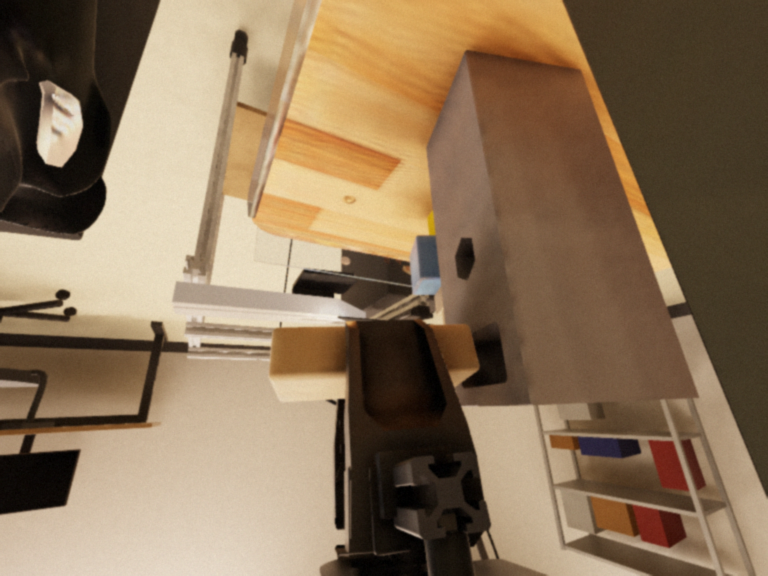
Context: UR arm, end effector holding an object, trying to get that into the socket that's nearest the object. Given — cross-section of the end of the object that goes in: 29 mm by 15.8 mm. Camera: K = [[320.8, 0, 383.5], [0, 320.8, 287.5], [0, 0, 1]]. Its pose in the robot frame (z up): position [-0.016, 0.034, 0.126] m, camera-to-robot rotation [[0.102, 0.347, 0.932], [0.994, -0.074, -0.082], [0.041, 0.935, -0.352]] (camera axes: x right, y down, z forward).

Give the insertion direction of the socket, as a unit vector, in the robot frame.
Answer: [0.28, 0.96, 0.00]

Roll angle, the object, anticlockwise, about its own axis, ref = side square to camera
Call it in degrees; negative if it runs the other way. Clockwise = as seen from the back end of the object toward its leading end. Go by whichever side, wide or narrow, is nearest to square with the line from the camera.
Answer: 18

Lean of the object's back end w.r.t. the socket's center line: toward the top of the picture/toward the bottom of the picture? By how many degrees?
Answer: Down, 1°

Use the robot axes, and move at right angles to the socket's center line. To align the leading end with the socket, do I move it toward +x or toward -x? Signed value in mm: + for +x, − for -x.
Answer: -8

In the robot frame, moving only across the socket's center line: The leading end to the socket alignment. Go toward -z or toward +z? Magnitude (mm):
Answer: +z, 1 mm

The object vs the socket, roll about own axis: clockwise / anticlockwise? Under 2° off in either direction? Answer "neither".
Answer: Anticlockwise

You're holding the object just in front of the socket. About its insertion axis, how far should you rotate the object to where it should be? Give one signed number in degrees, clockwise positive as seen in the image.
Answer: +11°

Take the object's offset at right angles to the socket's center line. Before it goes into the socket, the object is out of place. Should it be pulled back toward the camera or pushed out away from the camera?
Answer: Pulled back

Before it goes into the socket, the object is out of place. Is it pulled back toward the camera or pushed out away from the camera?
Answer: Pushed out

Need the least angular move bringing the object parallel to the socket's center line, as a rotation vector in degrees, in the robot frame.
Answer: [1, 0, 0]
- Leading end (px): x=459, y=360
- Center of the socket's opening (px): x=478, y=358
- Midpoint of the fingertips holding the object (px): x=371, y=348
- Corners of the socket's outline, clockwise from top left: x=456, y=340, x=497, y=320, x=508, y=382, x=462, y=389
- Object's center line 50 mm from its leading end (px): x=313, y=365
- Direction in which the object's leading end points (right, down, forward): [0.98, 0.01, 0.19]
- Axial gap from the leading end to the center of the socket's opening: 3 mm
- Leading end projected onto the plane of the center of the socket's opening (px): x=467, y=360
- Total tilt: 1°
